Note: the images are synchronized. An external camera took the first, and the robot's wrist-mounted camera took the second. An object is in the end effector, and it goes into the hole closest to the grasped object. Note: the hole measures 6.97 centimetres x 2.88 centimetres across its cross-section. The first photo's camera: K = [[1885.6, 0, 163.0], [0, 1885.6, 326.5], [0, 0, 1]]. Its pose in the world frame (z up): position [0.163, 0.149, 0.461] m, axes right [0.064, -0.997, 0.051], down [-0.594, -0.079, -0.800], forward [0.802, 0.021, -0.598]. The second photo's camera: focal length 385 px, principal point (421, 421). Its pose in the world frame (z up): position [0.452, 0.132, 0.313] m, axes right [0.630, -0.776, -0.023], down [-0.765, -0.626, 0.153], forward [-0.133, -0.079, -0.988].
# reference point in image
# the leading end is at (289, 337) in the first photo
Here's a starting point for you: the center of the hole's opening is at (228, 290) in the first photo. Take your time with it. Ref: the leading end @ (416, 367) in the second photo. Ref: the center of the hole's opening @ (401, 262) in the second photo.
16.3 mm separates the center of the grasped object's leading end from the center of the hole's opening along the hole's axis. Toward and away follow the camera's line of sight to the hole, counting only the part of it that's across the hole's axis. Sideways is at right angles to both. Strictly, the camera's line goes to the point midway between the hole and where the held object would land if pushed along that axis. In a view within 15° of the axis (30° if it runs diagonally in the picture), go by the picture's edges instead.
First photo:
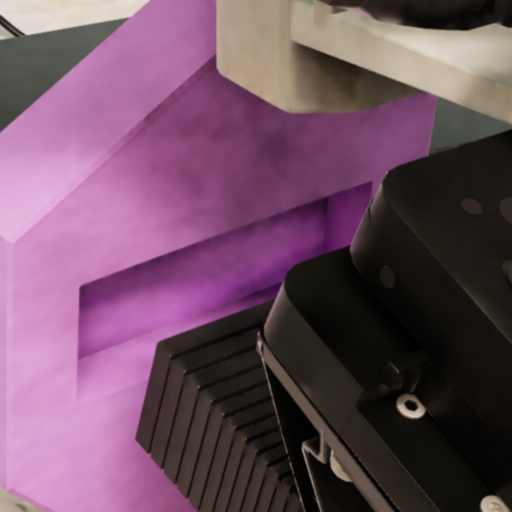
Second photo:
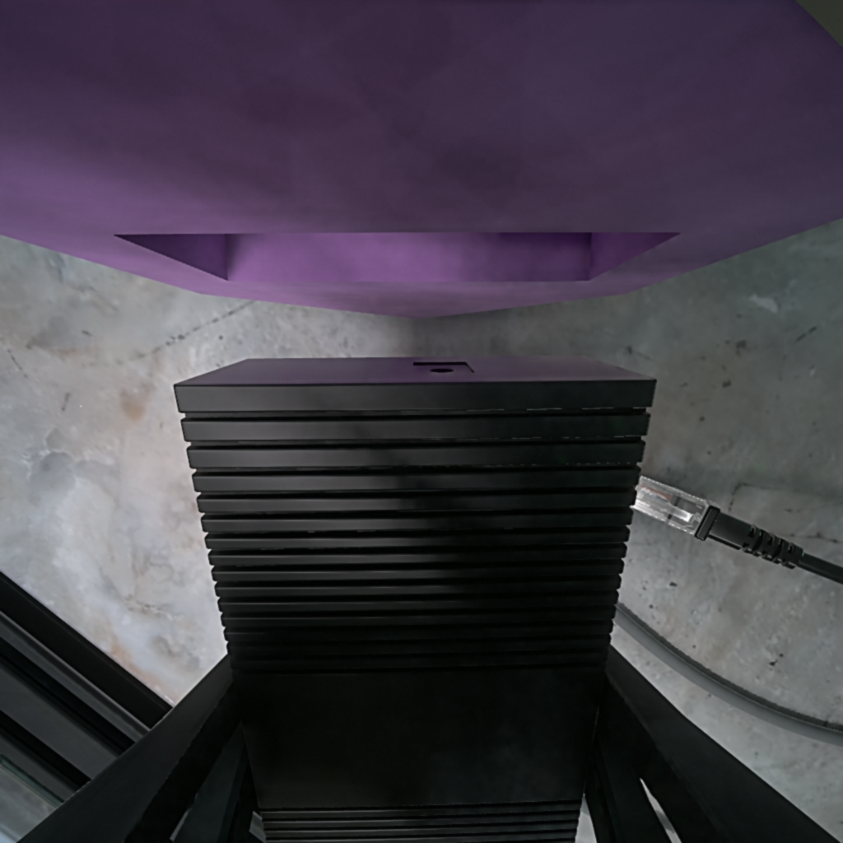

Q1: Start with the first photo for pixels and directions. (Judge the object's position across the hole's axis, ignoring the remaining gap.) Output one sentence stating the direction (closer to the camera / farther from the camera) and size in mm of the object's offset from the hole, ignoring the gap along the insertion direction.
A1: The object is 3 mm farther from the camera.
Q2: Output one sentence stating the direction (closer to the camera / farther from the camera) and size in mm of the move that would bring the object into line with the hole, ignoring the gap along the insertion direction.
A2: Move it 3 mm closer to the camera.
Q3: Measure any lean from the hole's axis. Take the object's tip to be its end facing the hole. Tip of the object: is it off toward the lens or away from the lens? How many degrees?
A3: Toward the lens, 7°
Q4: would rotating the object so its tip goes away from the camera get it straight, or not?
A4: yes
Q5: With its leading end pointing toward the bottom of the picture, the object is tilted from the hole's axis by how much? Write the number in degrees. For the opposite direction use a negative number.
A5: -5
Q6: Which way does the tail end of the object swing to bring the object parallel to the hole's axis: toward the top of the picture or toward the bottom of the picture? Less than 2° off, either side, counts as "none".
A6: Up
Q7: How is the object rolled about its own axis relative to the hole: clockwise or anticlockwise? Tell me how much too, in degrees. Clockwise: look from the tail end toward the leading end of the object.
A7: Clockwise, 2°
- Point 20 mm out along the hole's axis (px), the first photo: (291, 344)
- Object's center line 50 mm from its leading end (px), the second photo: (419, 607)
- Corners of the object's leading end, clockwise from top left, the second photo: (170, 385), (248, 358), (582, 354), (660, 379)
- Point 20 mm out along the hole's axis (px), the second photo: (401, 389)
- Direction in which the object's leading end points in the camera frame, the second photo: [-0.01, -0.95, -0.30]
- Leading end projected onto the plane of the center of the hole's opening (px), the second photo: (417, 265)
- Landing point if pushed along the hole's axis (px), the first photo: (237, 294)
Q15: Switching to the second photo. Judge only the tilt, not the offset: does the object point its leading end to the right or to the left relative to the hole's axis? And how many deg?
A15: Left, 1°
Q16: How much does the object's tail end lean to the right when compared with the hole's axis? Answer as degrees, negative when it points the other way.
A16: +1
